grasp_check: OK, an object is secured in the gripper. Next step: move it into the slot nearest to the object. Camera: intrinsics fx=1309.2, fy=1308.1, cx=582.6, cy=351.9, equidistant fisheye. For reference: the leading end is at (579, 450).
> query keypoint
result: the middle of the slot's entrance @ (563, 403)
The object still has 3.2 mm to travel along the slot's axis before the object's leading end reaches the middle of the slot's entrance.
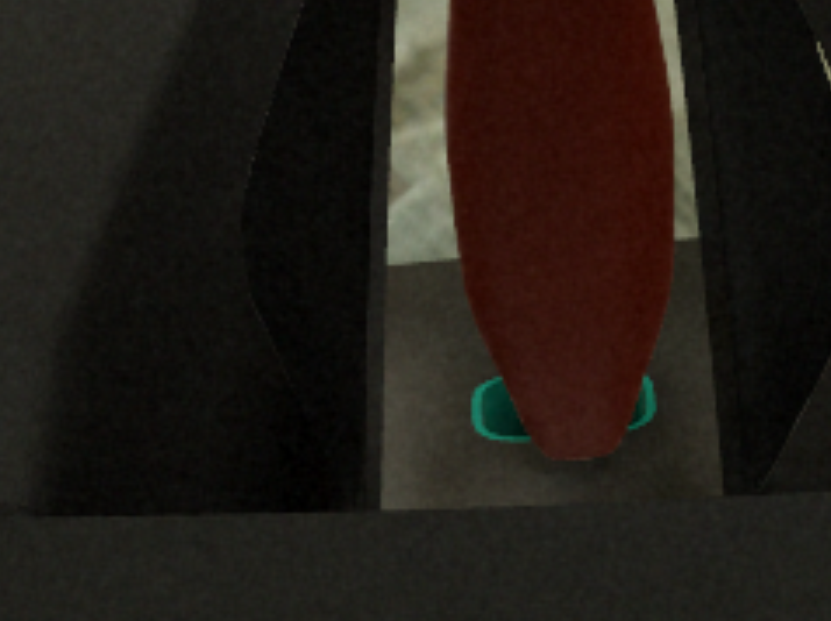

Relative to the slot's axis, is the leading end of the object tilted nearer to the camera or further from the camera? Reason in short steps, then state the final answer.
Leading end at (579, 450)
50 mm back along its center line: (564, 211)
If it were straight, that would be at (558, 163)
The difference has a component of 44.8 px nearer to the camera
At about 6.15 px/mm, that's 44.8 / 6.15 = 7.3 mm
Its tail end leans asin(7.3 / 50) = 8° that way, so its leading end points further from the camera
Final answer: Further
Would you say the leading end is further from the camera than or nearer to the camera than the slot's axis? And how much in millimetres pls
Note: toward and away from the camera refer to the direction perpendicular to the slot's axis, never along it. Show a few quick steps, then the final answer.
Leading end at (579, 450), slot at (563, 403)
Gap along the axis ≈ 3.2 mm
Pushed straight in, it lands at (580, 464)
Its miss has a component of 62.5 px nearer to the camera
Scale that way ≈ 5.58 px/mm
Offset = 62.5 / 5.58 = 11.2 mm
Final answer: 11.2 mm nearer
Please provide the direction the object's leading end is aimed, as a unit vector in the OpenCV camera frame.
[0.03, 0.56, 0.83]
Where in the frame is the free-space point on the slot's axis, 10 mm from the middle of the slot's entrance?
(559, 356)
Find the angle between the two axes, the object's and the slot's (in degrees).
8
